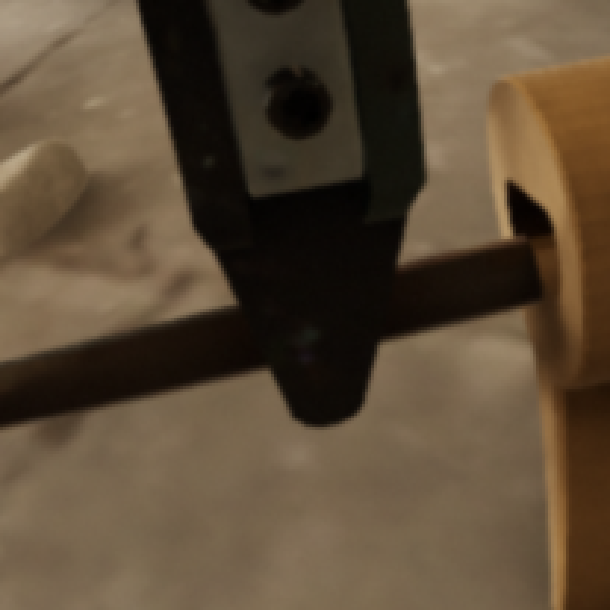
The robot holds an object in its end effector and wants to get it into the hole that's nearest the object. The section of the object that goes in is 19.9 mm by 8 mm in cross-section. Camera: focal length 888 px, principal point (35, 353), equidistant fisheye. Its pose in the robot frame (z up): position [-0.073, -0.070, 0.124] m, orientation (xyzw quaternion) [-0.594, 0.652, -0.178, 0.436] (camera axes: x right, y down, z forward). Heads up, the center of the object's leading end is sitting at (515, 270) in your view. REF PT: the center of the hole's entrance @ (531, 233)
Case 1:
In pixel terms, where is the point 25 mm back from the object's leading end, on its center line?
(319, 318)
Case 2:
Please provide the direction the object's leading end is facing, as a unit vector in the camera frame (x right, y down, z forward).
[0.94, -0.23, -0.26]
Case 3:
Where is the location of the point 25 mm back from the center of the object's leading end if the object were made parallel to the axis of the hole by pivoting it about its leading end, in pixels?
(317, 311)
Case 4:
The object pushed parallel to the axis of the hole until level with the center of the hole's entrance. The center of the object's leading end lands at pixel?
(533, 267)
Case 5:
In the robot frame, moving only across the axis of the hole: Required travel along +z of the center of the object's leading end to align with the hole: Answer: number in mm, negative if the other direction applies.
+4.8
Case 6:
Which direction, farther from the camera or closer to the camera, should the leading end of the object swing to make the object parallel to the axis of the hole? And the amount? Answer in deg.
4.6° closer
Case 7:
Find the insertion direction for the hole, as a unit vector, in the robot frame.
[-0.06, -1.00, 0.00]
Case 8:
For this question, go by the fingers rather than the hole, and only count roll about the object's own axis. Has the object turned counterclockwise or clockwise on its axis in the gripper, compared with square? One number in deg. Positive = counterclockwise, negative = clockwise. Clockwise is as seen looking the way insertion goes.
+33.7
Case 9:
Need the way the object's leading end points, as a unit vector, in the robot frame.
[0.02, -1.00, -0.02]
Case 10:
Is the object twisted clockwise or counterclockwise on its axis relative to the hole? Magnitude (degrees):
19.0° counterclockwise
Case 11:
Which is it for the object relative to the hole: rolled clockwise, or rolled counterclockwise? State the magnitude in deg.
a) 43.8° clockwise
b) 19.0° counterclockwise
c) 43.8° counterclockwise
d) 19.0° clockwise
b
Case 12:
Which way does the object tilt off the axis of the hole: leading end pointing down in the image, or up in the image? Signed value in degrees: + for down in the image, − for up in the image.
-1.8
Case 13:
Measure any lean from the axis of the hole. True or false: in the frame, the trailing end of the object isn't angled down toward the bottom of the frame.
False
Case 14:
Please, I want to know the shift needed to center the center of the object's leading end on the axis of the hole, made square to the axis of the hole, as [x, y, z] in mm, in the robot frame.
[-0.1, 0.0, 4.8]
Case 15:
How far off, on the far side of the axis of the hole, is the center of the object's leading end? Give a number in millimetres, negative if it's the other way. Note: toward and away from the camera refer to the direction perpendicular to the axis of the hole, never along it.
+2.9
